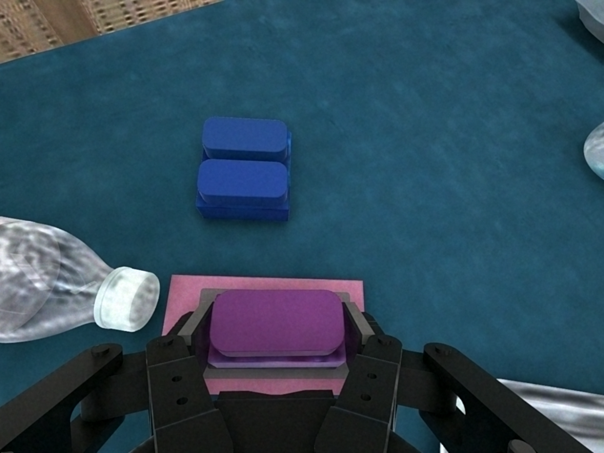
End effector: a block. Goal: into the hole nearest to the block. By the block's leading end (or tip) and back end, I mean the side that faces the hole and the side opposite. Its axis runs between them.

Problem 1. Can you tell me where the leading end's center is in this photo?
x=279, y=335

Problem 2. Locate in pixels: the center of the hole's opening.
x=274, y=332

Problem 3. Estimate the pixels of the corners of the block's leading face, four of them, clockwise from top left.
x=223, y=305, x=335, y=307, x=339, y=367, x=215, y=367

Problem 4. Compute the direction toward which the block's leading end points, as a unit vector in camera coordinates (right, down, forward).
[-0.07, 0.51, 0.86]

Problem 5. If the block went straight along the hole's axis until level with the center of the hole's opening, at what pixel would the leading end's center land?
x=279, y=335

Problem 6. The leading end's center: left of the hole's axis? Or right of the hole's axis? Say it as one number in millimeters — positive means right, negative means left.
2.5

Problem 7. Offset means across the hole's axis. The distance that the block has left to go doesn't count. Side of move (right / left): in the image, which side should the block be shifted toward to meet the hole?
Left

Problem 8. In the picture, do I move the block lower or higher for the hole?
Move it higher in the picture.

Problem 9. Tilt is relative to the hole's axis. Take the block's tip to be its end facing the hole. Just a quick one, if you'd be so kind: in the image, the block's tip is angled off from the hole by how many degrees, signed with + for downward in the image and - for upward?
+11°

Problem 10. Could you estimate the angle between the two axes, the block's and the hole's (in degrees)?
11°
